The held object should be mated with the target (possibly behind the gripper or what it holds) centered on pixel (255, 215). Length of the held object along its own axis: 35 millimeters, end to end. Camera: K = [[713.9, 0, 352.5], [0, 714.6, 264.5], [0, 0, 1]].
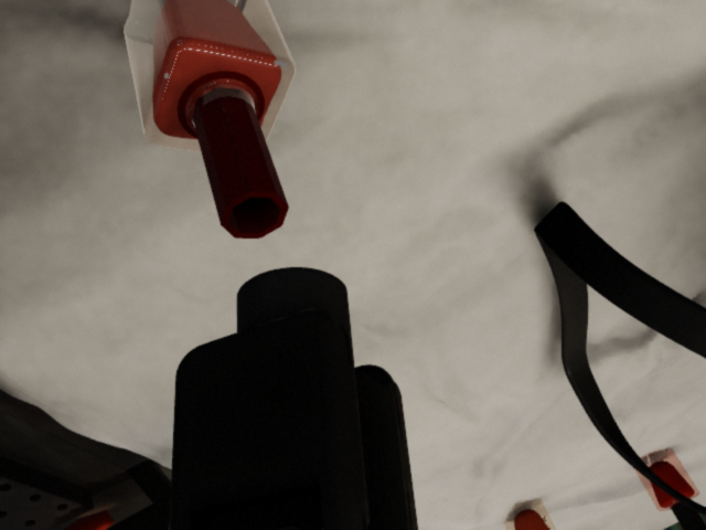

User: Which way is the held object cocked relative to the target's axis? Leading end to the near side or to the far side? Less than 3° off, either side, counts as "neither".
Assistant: Near side
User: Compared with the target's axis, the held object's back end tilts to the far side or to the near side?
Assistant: Far side
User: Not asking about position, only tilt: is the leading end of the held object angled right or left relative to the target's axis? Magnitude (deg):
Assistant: Right, 13°
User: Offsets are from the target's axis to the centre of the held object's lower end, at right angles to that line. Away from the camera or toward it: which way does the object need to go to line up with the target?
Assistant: away
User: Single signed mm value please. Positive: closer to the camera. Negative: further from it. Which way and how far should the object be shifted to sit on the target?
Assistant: -8.0
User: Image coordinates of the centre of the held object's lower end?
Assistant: [292, 295]
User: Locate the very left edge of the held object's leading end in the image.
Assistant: [237, 301]
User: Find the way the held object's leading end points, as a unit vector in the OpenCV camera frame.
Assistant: [-0.09, -0.85, 0.53]
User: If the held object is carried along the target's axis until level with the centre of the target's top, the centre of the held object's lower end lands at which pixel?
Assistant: [255, 182]
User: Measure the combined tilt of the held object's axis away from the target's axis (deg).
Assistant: 14°
